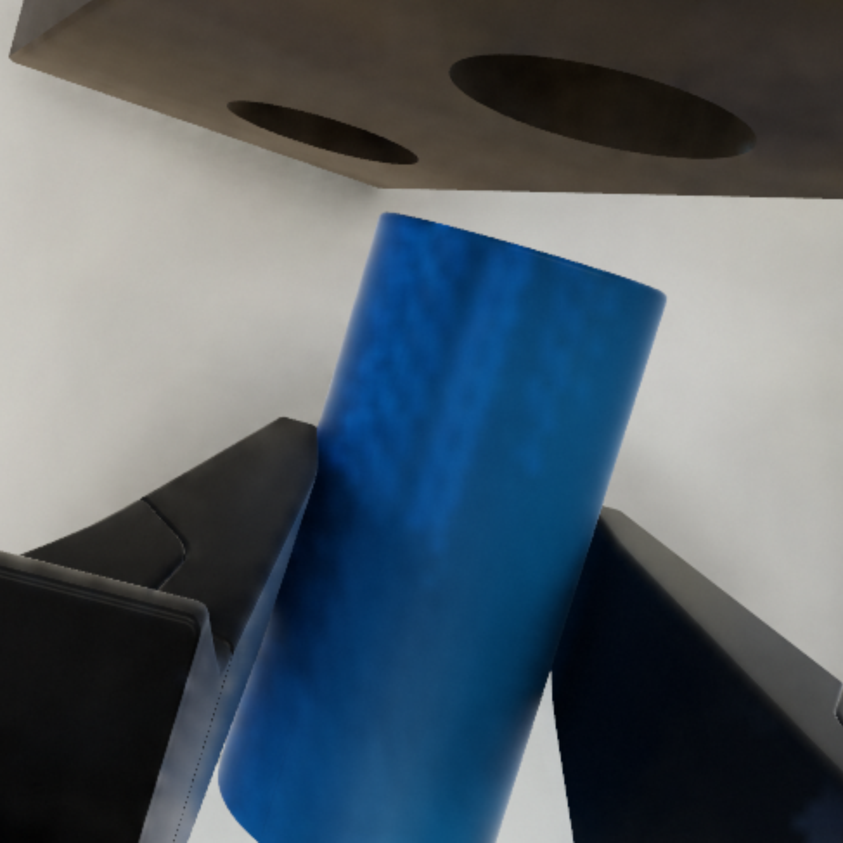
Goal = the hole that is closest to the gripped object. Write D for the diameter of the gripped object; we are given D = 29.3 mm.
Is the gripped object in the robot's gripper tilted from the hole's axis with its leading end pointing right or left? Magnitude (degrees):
right, 1 deg

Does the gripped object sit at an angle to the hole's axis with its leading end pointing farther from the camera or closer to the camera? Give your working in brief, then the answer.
If it were straight, the gripped object would be seen about 84° from end-on
It's seen about 88° from end-on
Its rear end leans 88 - 84 = 4° farther from the camera, so its leading end points closer to the camera
Final answer: closer

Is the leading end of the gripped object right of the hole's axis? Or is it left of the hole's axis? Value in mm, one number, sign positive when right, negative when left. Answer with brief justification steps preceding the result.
Leading end at (522, 252), hole at (598, 111)
Gap along the axis ≈ 15.3 mm
Pushed straight in, it lands at (563, 102)
Its miss has a component of 35.5 px left
Scale that way ≈ 10.21 px/mm
Offset = 35.5 / 10.21 = 3.5 mm
Final answer: -3.5
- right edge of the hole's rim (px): (753, 148)
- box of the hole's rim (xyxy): [449, 54, 757, 158]
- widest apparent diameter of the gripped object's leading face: 298 px
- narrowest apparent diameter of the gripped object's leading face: 13 px
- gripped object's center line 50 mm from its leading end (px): (381, 721)
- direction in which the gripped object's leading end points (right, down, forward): [0.28, -0.96, -0.08]
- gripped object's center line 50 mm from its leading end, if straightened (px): (389, 736)
